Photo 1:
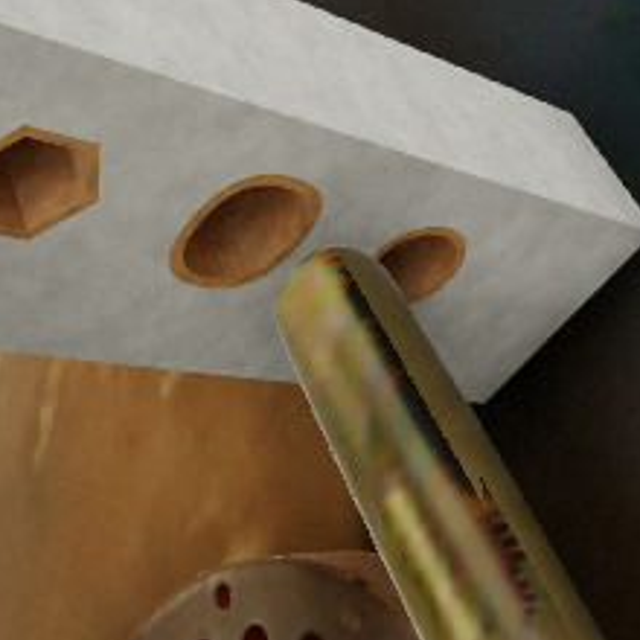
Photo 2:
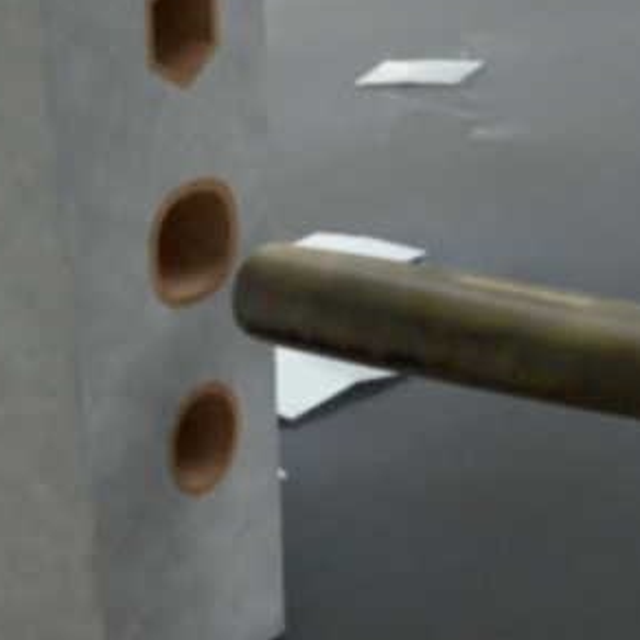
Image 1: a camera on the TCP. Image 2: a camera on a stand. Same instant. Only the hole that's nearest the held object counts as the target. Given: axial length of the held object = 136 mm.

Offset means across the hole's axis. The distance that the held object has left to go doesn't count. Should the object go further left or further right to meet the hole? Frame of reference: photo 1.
left
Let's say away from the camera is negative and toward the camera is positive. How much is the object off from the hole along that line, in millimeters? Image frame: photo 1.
-3 mm
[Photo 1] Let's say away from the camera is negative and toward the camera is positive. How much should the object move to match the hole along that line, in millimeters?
+3 mm
